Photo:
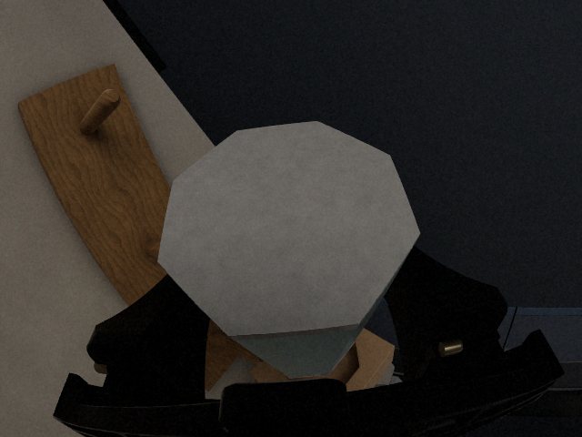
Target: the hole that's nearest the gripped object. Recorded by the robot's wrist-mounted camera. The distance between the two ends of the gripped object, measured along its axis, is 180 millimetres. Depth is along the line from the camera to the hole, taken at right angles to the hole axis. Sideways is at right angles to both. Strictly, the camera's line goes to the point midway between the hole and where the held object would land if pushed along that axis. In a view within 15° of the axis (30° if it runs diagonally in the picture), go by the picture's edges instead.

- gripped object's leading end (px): (305, 331)
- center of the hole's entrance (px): (320, 359)
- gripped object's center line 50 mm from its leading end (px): (302, 317)
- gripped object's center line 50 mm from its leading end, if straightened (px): (289, 305)
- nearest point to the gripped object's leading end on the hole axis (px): (304, 331)
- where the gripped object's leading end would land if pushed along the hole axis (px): (321, 359)

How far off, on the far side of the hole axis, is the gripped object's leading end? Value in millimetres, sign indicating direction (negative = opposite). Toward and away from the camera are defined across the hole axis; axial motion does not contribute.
-1

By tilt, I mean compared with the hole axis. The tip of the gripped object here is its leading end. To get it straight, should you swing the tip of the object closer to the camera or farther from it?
closer
